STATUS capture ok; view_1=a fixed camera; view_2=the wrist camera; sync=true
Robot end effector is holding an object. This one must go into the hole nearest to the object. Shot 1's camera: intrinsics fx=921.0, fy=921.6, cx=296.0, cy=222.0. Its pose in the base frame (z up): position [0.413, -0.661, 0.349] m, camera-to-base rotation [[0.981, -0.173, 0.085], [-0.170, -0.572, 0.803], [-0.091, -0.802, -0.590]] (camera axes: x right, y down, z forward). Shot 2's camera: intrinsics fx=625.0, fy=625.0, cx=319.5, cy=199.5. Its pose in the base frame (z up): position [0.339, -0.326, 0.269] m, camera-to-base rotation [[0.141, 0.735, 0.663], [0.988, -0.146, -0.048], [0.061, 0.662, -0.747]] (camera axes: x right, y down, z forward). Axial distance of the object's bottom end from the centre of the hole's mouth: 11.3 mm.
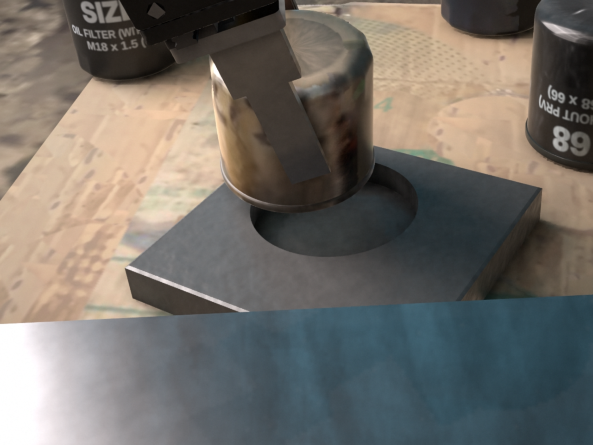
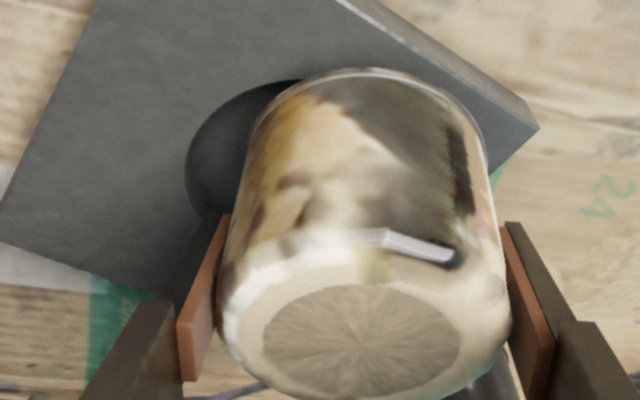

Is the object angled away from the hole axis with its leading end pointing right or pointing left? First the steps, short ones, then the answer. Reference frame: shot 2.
Leading end at [363, 166]
50 mm back along its center line: [360, 308]
If it were straight, that would be at [389, 303]
The difference has a component of 28.2 px left
At about 4.41 px/mm, that's 28.2 / 4.41 = 6.4 mm
Its back end leans asin(6.4 / 50) = 7° that way, so its leading end points right
Answer: right
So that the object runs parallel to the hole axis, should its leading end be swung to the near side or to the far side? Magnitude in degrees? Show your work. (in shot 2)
If it were straight, the object would be seen about 39° from end-on
It's seen about 40° from end-on
Its back end leans 40 - 39 = 1° to the far side, so its leading end points to the near side
Answer: far side, 1°
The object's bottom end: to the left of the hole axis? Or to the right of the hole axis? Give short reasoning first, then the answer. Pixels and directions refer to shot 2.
Leading end at [363, 166], hole at [302, 181]
Gap along the axis ≈ 11.3 mm
Pushed straight in, it lands at [359, 142]
Its miss has a component of 61.0 px right
Scale that way ≈ 3.27 px/mm
Offset = 61.0 / 3.27 = 18.7 mm
Answer: right
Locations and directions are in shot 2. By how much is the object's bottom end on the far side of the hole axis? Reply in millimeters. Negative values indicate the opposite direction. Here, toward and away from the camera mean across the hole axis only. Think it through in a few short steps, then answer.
Shot 2: leading end at [363, 166], hole at [302, 181]
Shot 1: leading end at [297, 163], hole at [333, 204]
Let g be the gap along the axis, d the offset away from shot 2's camera, and s the offset to the right in shot 2
s ≈ 18.7 mm
In shot 2 it looks -3.1 mm out along the axis: 0.64 g + 0.77 d - 0.06 s = -3.1
In shot 1 it looks -14.2 mm across the axis (right is positive): 0.99 d - 0.12 s = -14.2
Solving: g = 11.4 mm, d = -12.1 mm
Answer: -12.1
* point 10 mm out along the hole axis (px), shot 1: [331, 185]
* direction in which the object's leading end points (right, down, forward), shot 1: [0.05, 0.72, 0.69]
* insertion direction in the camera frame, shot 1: [0.09, 0.80, 0.59]
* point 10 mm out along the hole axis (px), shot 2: [304, 202]
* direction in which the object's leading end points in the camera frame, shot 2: [0.06, -0.69, 0.73]
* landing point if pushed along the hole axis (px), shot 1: [300, 184]
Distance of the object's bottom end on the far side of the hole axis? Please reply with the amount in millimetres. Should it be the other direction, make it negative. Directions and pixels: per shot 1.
17.4
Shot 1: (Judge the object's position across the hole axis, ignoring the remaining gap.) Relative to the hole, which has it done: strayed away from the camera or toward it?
away
